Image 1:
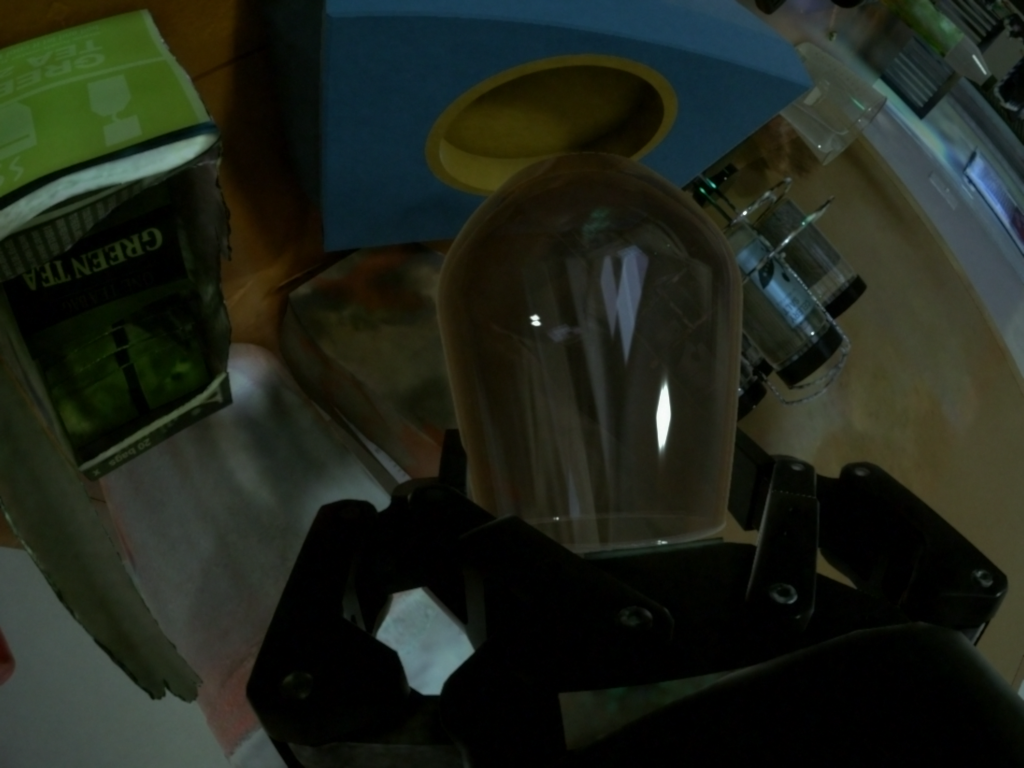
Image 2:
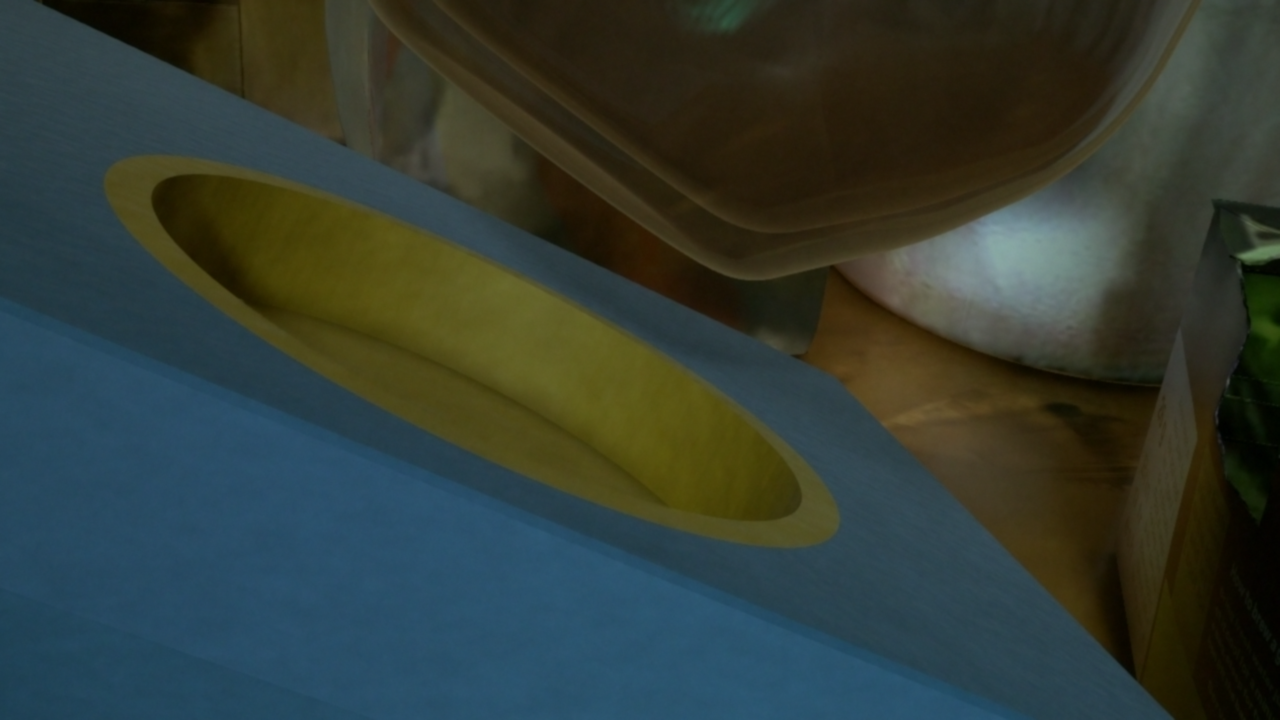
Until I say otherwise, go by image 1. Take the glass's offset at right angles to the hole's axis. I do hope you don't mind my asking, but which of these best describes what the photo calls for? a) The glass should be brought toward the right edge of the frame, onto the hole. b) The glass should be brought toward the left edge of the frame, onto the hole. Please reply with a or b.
b
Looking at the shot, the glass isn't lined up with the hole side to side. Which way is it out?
Right
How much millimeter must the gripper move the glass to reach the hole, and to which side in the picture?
3 mm to the left
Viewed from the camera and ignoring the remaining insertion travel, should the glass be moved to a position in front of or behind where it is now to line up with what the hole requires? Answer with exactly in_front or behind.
in_front
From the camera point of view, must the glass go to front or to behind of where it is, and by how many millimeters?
To front, 1 mm
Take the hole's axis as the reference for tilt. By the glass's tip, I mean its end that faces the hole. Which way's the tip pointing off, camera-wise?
Away from the camera.
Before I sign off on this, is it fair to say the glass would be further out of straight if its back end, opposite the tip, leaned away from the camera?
No
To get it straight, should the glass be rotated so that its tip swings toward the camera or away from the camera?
Toward the camera
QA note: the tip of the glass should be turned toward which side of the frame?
Left
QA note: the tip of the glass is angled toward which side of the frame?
Right
